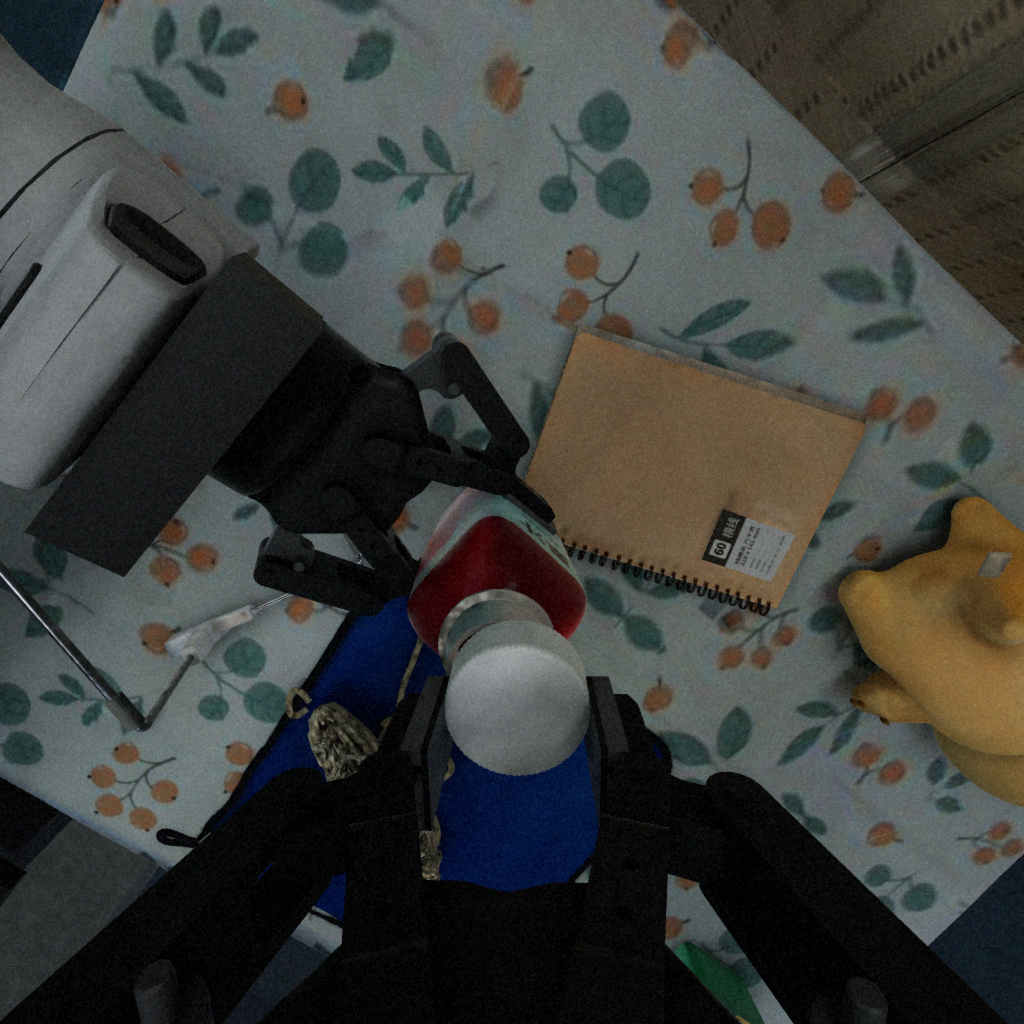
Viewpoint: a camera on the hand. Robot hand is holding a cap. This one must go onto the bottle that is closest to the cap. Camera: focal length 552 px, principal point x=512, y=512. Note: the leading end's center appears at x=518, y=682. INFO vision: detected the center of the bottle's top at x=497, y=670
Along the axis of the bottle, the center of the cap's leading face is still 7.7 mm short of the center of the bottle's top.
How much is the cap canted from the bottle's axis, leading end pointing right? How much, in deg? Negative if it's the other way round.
3.4
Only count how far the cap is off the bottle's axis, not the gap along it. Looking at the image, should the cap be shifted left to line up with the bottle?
Yes
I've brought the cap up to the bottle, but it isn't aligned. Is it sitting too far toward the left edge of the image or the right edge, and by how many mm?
The right edge, 6.1 mm
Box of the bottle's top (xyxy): [445, 622, 549, 716]
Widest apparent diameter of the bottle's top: 105 px
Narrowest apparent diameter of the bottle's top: 94 px
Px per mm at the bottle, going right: 3.2
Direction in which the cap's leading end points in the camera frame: [0.03, -0.21, 0.98]
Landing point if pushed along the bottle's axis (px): x=517, y=669
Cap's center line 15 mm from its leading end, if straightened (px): x=520, y=711
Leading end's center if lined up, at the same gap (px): x=497, y=683
